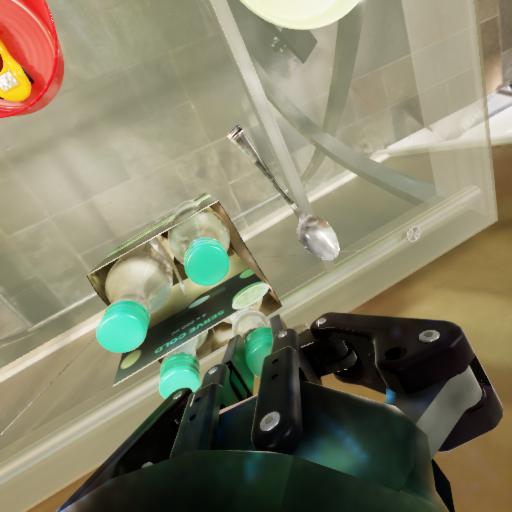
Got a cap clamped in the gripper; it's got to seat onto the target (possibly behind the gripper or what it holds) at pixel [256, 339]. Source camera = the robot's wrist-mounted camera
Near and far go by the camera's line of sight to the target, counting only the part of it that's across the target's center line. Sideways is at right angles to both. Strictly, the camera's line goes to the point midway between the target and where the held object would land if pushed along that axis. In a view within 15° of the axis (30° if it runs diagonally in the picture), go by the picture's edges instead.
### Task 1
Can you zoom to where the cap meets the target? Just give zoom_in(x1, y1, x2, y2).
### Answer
zoom_in(220, 280, 320, 380)
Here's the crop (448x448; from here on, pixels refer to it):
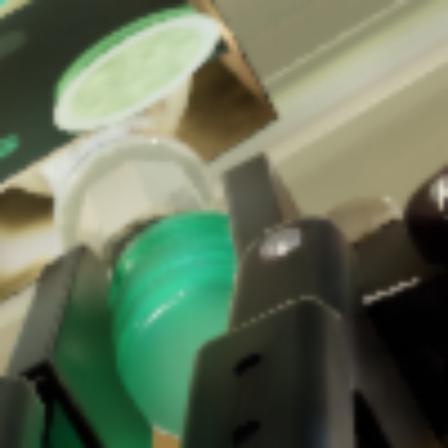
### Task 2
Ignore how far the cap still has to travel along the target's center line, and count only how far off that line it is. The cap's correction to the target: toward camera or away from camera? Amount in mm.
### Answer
Toward camera, 2.1 mm.
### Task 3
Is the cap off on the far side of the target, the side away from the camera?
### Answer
Yes
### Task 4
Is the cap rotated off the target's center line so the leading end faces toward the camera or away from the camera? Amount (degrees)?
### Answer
4° away
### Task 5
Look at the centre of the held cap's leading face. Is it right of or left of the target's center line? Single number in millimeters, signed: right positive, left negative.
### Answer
+3.4
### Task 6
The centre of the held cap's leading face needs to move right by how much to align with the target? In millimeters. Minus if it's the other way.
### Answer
-3.4
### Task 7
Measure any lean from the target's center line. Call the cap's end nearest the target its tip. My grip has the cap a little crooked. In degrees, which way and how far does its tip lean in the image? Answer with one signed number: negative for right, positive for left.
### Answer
-9°
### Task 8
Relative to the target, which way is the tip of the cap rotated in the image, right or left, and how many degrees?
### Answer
Right, 9 degrees
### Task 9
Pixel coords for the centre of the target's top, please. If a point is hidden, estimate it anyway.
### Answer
[161, 267]
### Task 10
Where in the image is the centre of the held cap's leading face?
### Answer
[197, 287]
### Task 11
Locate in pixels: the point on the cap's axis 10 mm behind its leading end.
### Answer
[206, 332]
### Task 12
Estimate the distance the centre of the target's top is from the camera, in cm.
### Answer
17.8 cm
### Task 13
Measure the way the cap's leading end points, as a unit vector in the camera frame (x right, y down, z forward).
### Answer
[-0.09, -0.28, 0.96]
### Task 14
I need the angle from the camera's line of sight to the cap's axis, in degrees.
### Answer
36
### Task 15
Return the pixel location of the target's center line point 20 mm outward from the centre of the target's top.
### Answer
[202, 356]
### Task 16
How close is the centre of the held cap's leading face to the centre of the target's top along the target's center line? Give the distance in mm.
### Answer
5.1 mm
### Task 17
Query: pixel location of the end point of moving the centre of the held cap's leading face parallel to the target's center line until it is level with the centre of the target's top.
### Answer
[187, 267]
